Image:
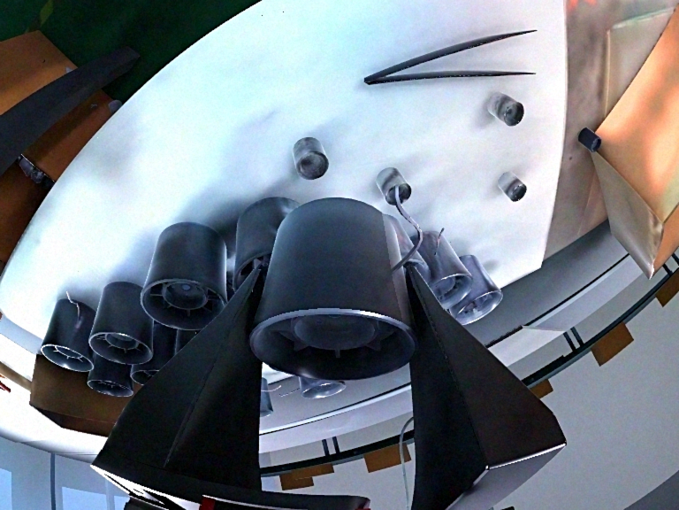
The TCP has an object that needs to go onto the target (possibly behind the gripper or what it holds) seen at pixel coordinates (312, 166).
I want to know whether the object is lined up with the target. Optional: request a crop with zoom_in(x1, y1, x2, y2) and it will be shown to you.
zoom_in(200, 50, 540, 390)
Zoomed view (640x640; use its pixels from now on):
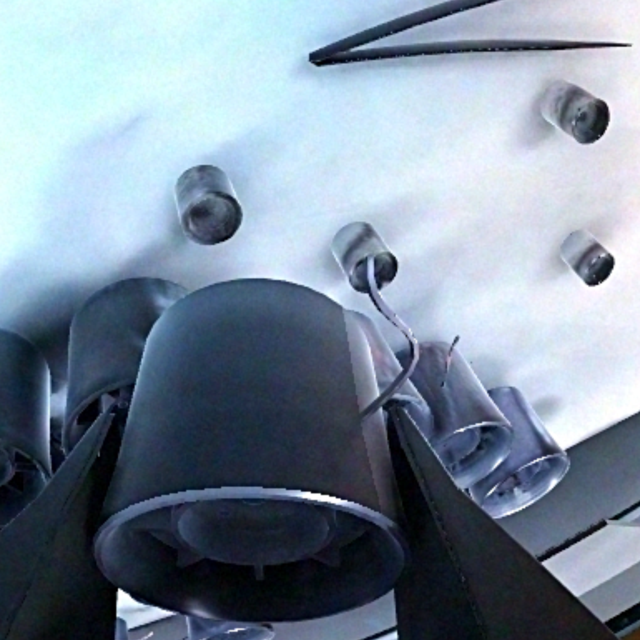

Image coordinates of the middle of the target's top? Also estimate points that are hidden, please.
(212,220)

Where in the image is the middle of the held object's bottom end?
(257,369)

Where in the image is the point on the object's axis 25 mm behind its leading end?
(255,458)

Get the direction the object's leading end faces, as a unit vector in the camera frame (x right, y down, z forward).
[0.01, -0.74, 0.67]

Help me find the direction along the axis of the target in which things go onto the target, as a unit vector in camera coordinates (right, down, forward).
[-0.23, -0.72, 0.65]

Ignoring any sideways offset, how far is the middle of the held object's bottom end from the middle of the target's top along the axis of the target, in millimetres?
49.9 mm

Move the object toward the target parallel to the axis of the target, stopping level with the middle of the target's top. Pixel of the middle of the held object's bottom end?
(219,250)

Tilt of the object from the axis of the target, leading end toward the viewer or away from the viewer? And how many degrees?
3° away

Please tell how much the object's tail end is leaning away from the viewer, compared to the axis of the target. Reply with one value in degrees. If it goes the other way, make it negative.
-3

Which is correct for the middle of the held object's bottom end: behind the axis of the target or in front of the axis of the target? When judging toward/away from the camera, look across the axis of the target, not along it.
behind

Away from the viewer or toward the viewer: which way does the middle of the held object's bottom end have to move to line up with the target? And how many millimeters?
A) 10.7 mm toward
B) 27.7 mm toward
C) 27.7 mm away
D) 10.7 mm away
A
